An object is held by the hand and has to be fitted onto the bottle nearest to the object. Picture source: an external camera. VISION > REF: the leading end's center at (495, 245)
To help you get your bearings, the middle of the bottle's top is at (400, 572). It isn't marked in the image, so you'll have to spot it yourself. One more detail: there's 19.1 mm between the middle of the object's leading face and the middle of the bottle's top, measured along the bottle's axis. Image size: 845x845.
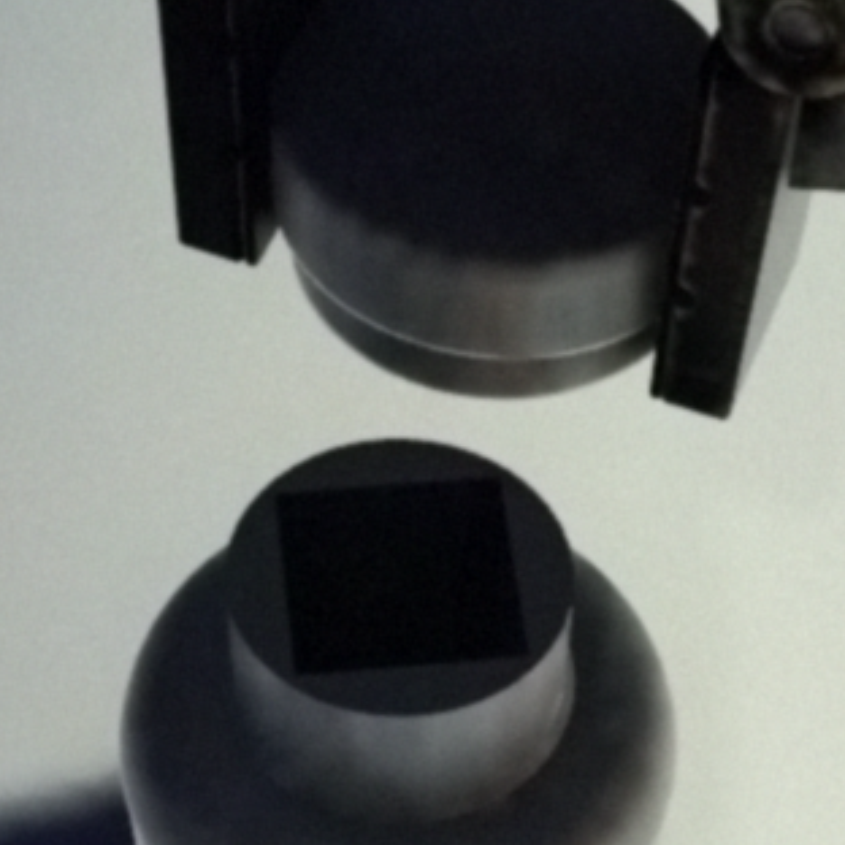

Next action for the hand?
Shift the object 0.8 cm left and 2.2 cm closer to the camera. Then push it straight on.
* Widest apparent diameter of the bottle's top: 351 px
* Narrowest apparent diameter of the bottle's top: 276 px
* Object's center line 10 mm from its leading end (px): (502, 157)
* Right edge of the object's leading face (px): (698, 255)
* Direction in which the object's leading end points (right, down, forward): [-0.07, 0.50, 0.86]
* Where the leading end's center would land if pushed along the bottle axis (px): (489, 394)
